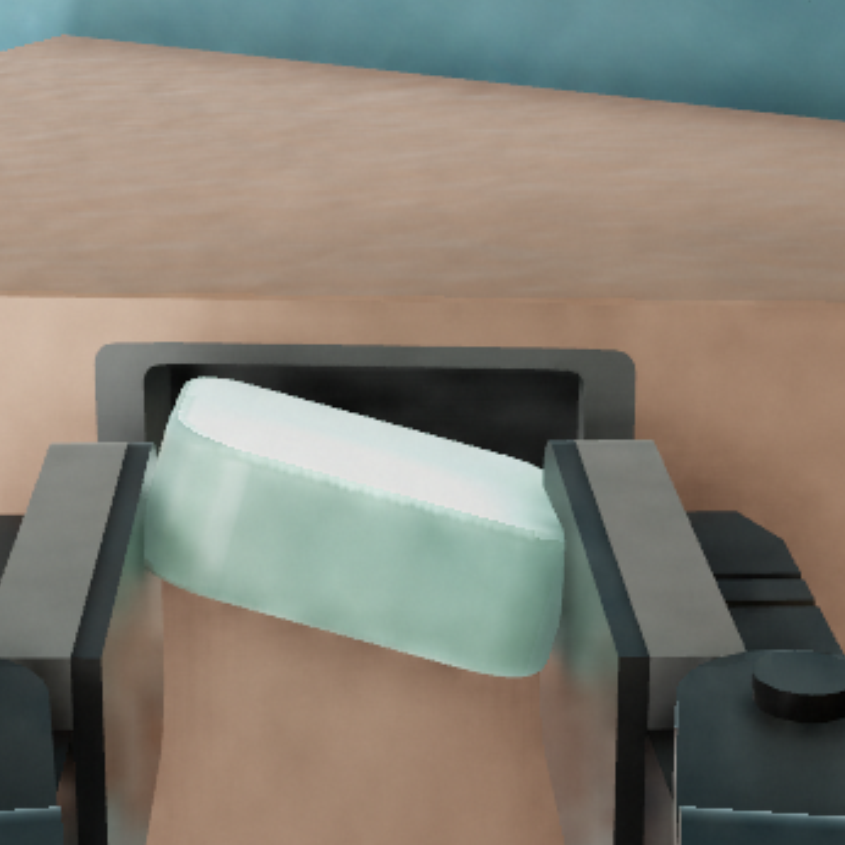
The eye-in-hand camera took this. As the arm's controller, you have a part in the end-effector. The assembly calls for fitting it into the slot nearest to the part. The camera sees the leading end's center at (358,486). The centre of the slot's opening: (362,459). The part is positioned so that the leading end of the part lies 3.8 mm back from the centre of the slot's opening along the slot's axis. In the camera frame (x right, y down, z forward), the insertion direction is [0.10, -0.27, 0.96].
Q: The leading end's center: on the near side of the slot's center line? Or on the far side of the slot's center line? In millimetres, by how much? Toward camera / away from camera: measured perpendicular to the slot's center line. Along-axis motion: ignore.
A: Far side, 1 mm
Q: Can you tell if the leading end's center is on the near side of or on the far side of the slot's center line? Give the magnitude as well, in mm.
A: Far side, 1 mm
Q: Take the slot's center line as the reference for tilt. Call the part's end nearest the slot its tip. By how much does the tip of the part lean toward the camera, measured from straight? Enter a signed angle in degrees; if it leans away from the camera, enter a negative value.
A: -10°
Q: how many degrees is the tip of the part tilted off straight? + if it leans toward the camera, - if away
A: -10°
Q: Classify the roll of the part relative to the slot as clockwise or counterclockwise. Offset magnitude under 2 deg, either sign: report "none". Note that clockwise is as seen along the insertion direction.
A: Clockwise
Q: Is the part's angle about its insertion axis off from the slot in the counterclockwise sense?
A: No.
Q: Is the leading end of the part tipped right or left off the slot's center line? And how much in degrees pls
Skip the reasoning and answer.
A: Left, 2 deg
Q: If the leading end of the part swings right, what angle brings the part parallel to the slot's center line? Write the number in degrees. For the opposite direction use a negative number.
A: 2
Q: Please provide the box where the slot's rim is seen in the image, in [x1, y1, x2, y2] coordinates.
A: [142, 362, 585, 556]
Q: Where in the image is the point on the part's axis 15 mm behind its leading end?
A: (359,532)
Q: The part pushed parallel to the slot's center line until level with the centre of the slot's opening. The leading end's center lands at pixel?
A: (361,466)
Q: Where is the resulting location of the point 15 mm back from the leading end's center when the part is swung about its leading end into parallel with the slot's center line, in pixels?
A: (343,569)
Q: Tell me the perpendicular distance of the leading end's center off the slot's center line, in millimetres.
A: 1 mm
